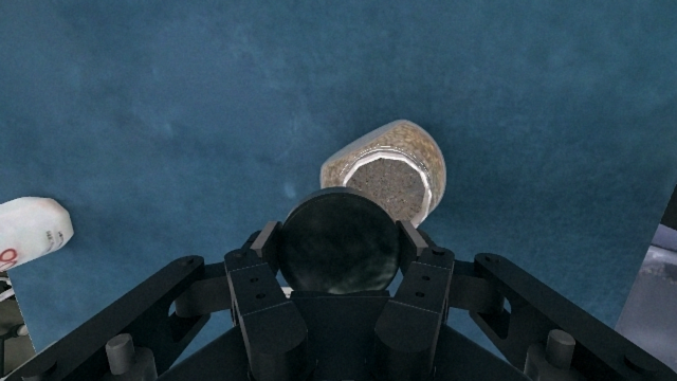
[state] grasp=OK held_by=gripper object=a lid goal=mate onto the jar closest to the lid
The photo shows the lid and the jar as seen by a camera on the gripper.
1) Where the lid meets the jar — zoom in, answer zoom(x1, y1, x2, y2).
zoom(170, 61, 490, 381)
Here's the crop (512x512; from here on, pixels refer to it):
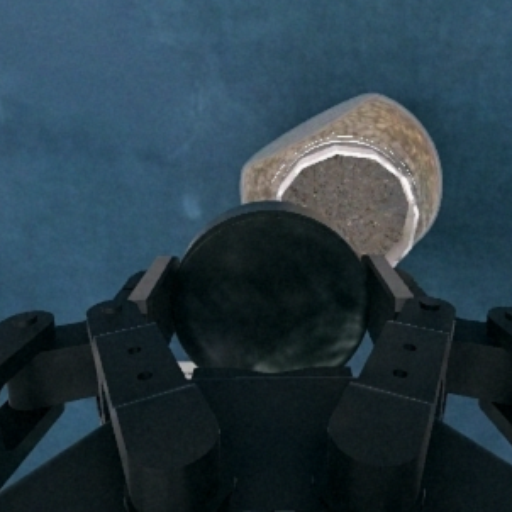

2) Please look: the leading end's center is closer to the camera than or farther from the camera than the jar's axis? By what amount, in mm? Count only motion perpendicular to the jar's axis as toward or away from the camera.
14.7 mm farther

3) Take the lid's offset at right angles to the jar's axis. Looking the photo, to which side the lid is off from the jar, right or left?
Left

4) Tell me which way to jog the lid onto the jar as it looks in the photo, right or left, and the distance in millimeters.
Right, 26.4 millimeters

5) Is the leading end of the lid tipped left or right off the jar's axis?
Left

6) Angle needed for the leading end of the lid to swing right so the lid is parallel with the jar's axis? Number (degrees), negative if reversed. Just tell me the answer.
6

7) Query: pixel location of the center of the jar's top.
[344, 222]

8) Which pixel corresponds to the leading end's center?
[270, 289]

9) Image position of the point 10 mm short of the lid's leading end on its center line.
[270, 302]

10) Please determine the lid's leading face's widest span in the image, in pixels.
184

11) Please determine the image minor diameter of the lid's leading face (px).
170

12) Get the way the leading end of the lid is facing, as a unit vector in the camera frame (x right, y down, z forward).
[-0.01, -0.23, 0.97]

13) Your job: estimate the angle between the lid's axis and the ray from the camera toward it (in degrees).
24

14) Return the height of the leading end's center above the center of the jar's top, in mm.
30.0

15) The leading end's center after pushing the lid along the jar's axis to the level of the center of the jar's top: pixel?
[277, 254]
